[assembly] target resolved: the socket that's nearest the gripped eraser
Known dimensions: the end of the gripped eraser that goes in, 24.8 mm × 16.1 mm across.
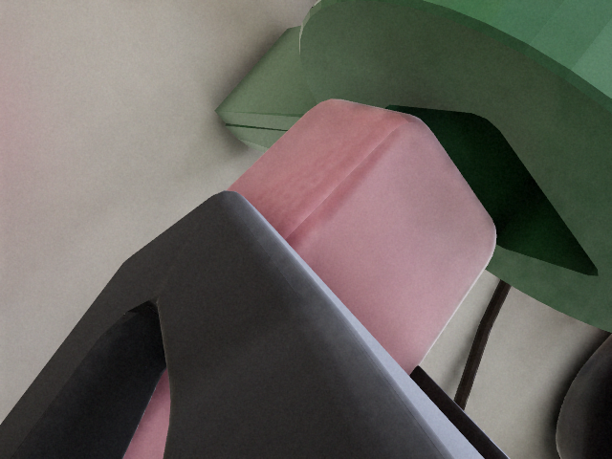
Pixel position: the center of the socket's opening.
(490, 190)
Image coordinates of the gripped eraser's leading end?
(420, 157)
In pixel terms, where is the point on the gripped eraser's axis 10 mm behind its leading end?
(364, 226)
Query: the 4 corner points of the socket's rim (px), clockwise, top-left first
(378, 103), (488, 114), (605, 280), (491, 244)
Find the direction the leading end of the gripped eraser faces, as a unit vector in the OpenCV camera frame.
[0.63, -0.76, 0.16]
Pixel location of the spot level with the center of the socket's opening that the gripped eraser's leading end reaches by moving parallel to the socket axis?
(440, 133)
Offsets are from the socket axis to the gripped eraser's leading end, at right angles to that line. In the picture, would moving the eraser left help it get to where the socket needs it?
No
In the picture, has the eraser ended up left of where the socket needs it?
Yes
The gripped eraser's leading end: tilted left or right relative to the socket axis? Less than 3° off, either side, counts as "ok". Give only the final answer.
ok
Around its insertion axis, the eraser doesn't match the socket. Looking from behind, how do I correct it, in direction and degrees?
Counter-clockwise by 5°
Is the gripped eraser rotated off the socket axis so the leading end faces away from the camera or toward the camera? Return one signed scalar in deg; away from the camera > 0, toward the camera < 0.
-1
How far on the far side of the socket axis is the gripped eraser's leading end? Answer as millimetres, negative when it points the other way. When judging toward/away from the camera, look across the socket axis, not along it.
-4.7
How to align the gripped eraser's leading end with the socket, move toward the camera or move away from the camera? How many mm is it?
4.7 mm away
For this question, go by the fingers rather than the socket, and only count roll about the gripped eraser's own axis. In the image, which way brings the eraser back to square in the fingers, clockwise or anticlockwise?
anticlockwise
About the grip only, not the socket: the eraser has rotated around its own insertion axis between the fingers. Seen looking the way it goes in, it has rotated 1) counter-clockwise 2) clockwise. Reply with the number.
2
